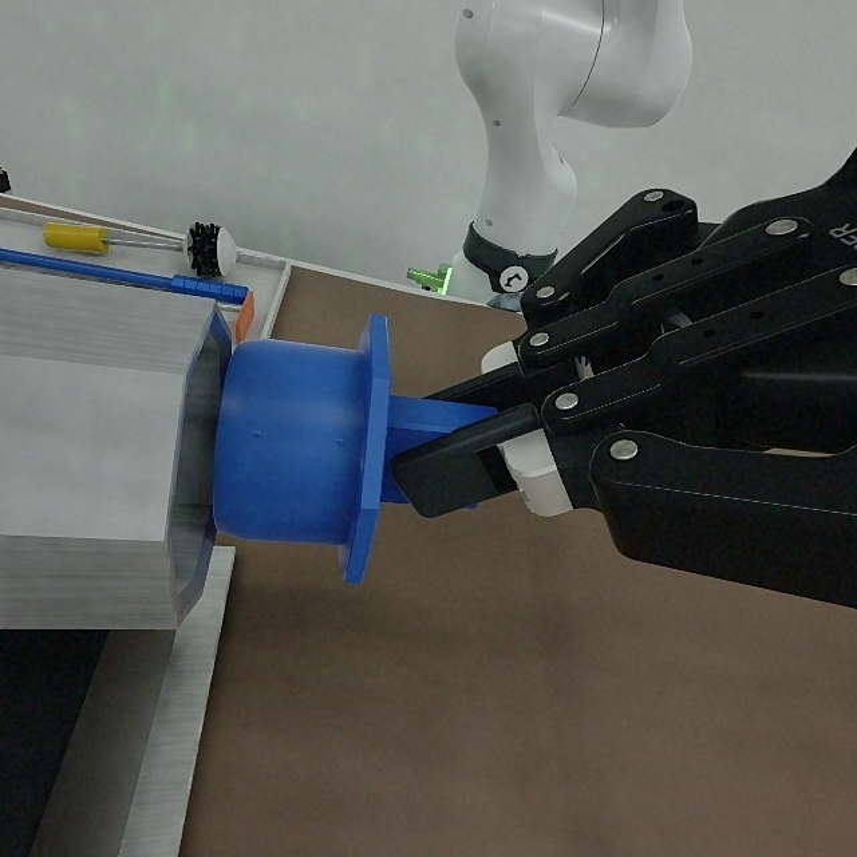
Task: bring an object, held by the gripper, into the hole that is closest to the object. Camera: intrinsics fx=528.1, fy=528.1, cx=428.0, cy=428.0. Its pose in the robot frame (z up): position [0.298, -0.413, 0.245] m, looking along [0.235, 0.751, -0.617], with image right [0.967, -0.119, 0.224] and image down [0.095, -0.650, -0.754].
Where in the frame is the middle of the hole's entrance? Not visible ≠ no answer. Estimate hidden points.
(208, 460)

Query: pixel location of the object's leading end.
(232, 436)

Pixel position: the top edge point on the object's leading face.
(242, 342)

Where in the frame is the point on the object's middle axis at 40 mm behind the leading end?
(395, 451)

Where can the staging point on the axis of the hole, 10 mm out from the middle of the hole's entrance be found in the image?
(261, 464)

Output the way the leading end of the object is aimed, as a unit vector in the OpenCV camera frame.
[-0.97, -0.10, -0.21]

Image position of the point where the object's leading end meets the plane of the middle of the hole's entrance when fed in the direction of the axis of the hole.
(226, 435)

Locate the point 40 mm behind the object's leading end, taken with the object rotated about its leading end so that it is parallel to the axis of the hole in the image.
(395, 450)

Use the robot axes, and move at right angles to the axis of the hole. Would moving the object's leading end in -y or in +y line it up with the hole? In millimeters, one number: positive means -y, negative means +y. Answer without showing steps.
20.8

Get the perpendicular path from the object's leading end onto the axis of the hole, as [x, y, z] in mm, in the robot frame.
[0.0, -20.8, 11.9]

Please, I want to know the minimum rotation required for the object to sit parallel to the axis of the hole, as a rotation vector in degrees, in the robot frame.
[0, 1, 1]

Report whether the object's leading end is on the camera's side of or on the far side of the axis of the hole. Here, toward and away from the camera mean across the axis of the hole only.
far side

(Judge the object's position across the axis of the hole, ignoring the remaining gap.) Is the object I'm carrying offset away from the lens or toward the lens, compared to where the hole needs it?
It's offset away from the lens.

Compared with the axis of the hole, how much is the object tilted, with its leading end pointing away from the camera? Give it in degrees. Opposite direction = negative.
1
